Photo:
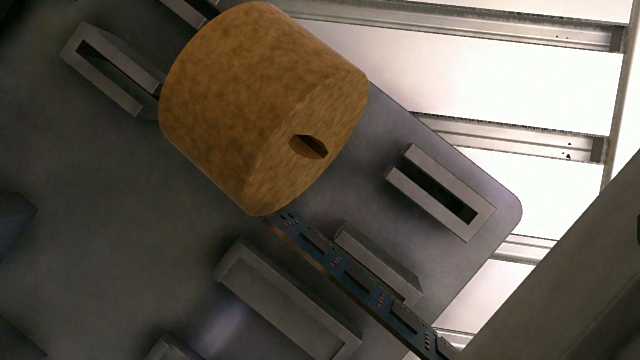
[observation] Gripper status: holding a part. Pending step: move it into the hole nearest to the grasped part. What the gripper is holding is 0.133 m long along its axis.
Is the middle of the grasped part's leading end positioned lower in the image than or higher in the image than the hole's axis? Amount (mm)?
lower, 20 mm

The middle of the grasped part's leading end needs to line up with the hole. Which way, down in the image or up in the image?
up

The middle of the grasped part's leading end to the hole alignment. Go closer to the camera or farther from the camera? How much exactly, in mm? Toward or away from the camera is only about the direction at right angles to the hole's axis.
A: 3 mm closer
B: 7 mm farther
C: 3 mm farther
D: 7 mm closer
B

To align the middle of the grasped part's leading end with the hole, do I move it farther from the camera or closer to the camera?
farther

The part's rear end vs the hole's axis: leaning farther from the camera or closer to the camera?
farther

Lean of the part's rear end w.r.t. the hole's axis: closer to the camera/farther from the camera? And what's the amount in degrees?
farther, 7 deg

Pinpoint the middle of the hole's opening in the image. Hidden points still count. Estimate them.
(310, 147)

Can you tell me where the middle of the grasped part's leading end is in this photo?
(280, 215)

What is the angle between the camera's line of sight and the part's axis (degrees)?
80 deg

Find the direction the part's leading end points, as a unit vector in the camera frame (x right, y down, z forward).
[-0.76, -0.63, 0.17]

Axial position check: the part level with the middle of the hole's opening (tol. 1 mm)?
no

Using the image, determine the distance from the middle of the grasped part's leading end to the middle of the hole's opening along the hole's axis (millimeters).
9 mm

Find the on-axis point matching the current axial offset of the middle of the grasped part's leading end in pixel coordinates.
(332, 166)

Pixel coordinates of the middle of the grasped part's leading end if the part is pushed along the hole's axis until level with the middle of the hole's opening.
(257, 195)
